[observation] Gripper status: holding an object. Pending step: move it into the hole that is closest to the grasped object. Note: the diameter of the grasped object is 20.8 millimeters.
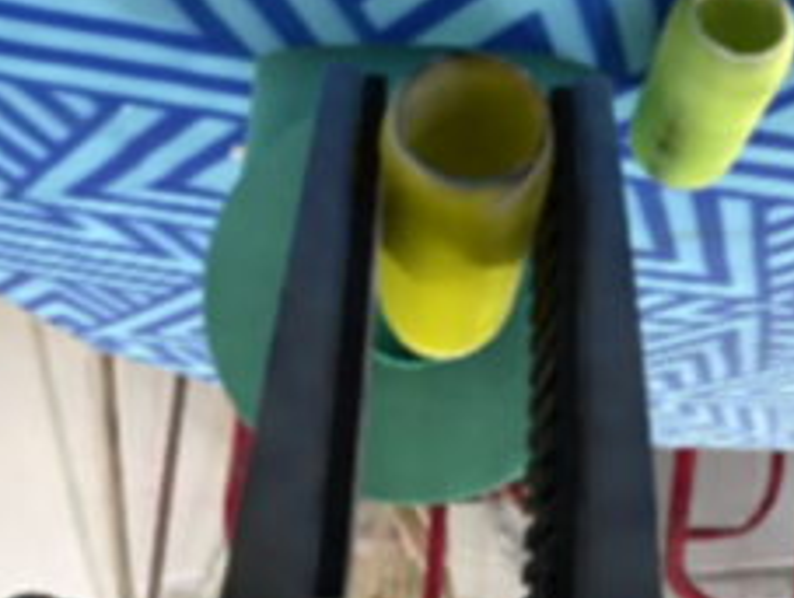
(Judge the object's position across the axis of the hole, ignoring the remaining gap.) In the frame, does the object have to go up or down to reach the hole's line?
It has to go up in the frame.
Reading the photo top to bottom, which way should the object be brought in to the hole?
Toward the top
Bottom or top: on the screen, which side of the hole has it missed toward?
bottom
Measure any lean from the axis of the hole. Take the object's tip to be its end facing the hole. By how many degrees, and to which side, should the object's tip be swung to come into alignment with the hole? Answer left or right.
3 degrees, right
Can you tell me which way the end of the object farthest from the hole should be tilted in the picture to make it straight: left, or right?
Left
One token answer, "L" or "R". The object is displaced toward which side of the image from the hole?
R
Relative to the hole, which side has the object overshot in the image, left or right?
Right
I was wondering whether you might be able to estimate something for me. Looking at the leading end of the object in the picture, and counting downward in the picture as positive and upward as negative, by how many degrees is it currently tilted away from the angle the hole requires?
+21°
